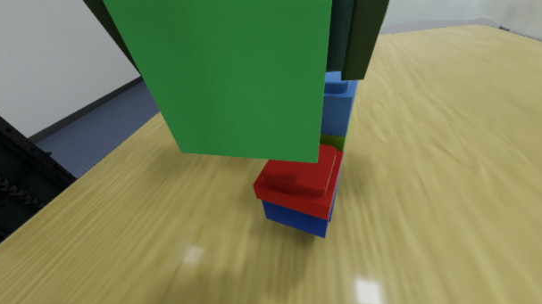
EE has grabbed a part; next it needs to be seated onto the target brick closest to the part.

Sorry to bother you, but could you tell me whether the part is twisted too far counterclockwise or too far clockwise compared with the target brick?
Counterclockwise
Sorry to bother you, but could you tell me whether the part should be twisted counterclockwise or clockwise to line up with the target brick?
Clockwise
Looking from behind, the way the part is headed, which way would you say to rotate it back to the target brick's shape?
Clockwise.
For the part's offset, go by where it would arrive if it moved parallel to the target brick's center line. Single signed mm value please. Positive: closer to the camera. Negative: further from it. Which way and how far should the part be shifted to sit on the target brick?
-14.2
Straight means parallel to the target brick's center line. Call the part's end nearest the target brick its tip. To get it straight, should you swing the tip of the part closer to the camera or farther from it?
farther
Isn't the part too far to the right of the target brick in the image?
No
